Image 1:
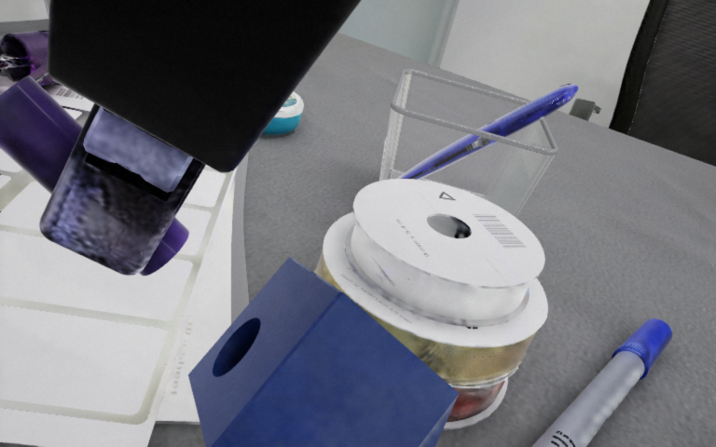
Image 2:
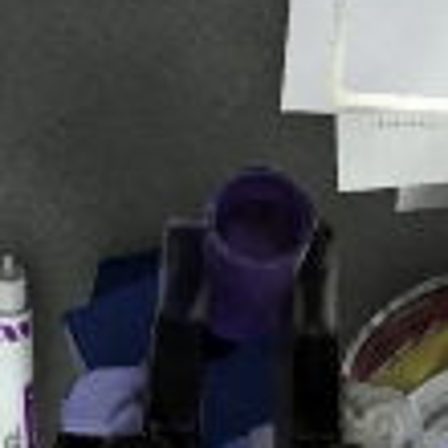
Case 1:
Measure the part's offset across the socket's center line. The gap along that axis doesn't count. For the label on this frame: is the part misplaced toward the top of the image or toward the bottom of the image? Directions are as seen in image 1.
Top

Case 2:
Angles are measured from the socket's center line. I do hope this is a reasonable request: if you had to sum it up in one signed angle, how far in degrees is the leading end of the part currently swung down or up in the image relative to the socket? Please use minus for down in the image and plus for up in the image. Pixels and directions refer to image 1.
-5°

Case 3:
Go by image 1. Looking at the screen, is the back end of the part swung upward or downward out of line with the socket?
upward

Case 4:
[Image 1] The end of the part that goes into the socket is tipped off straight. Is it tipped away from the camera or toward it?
away
